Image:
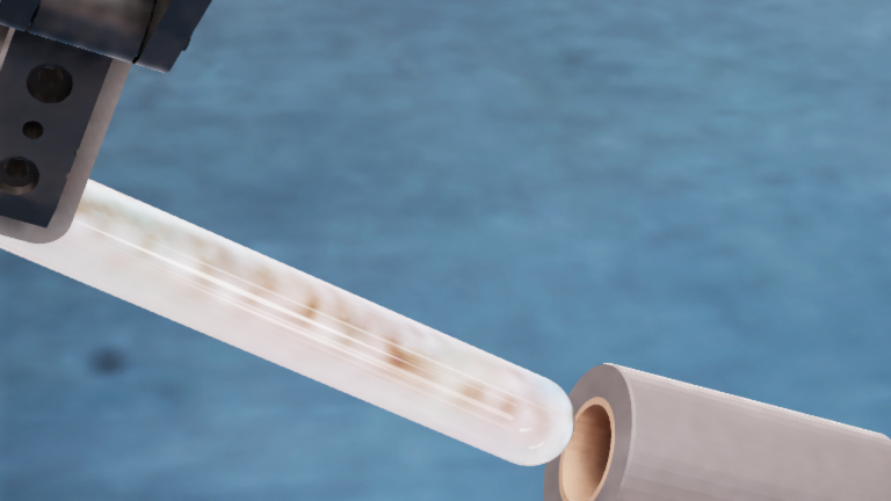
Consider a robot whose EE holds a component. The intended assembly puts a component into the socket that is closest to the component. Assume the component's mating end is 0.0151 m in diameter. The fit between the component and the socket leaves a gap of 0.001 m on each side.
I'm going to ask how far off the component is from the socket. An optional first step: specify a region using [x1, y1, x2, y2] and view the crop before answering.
[260, 11, 750, 501]
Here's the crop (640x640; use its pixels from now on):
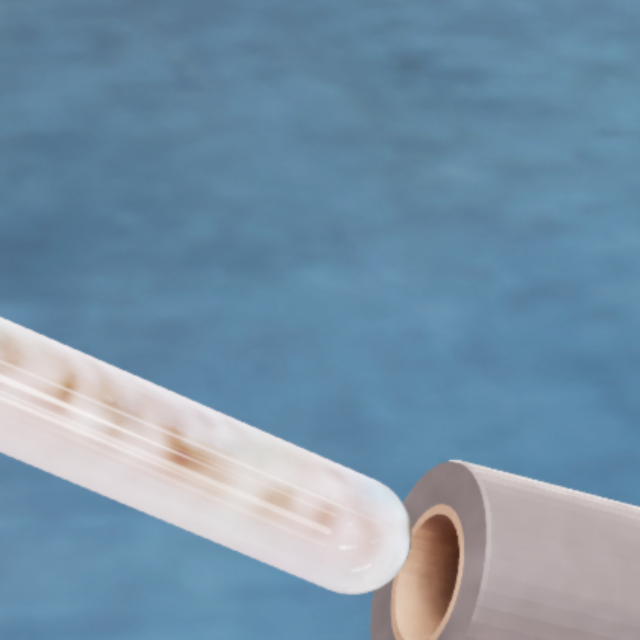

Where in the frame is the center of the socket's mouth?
[426, 579]

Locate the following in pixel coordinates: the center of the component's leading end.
[402, 556]

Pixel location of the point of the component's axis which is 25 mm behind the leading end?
[235, 484]

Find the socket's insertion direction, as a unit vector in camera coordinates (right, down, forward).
[0.90, 0.24, 0.36]

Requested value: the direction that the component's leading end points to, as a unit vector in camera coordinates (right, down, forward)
[0.85, 0.38, 0.35]

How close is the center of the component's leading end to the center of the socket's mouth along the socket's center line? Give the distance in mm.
4.5 mm

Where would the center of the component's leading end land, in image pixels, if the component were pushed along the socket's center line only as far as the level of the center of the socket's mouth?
[432, 563]

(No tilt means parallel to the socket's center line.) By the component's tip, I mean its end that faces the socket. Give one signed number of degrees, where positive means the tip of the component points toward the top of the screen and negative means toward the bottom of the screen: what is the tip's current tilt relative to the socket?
-8.5

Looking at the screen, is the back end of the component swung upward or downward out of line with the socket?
upward

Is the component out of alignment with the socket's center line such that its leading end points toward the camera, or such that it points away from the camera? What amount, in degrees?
Away, 0.2 deg
